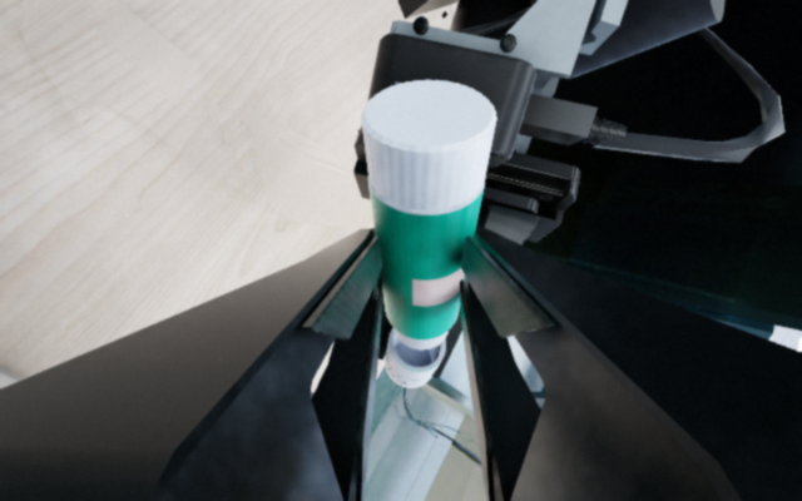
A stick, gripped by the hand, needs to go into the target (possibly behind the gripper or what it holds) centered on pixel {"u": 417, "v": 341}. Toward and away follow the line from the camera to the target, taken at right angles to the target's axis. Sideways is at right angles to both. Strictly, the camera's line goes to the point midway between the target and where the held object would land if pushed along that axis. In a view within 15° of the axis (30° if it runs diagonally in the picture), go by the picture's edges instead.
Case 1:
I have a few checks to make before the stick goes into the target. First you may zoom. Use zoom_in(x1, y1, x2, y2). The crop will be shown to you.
zoom_in(330, 160, 640, 470)
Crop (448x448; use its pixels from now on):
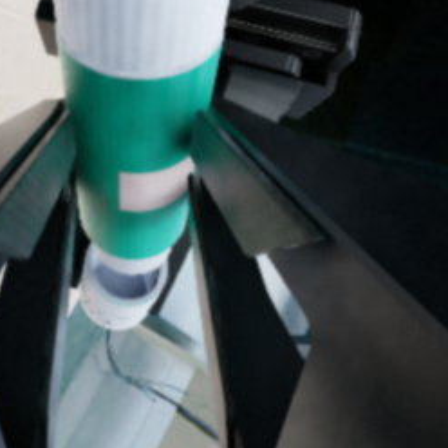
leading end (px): [132, 235]
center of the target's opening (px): [127, 263]
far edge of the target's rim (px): [138, 231]
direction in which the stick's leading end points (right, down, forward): [0.03, 0.63, 0.78]
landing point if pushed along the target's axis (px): [118, 272]
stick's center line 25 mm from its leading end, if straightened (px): [149, 187]
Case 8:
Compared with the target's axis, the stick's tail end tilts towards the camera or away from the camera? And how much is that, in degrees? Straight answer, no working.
1.6° away
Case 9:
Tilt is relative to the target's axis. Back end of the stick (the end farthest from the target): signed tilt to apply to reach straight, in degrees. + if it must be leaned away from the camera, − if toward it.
-1.6°
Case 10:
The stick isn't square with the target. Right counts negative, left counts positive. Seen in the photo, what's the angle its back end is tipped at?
8.2°
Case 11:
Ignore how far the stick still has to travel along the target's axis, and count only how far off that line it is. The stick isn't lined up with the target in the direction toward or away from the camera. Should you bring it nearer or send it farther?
Farther
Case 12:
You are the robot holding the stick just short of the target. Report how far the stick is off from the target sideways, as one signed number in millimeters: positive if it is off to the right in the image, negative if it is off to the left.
-1.3 mm
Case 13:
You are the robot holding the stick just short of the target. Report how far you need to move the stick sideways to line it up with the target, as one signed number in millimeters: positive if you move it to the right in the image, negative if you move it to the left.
+1.3 mm
